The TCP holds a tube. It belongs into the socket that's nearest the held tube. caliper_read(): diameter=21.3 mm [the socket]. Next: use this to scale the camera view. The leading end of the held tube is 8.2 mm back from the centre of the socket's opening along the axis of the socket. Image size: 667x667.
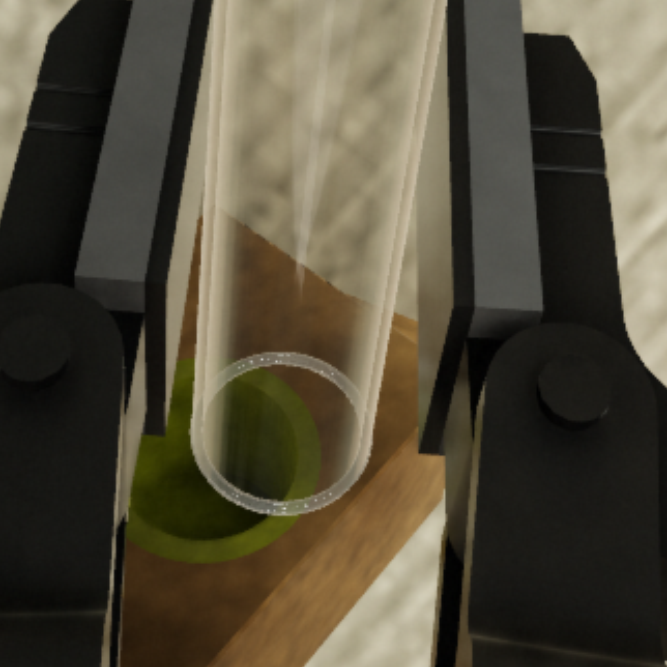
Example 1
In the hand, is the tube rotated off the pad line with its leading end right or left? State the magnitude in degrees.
0°
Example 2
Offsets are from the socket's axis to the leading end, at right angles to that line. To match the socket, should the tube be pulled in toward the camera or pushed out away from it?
Pushed out
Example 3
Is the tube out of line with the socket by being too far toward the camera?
Yes
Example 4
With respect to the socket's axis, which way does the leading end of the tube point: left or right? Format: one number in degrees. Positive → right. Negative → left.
-1
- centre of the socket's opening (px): [206, 454]
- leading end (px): [281, 433]
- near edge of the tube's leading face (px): [278, 517]
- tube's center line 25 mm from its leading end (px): [297, 292]
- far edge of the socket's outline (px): [212, 375]
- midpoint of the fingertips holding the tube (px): [321, 77]
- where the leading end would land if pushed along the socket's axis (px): [278, 474]
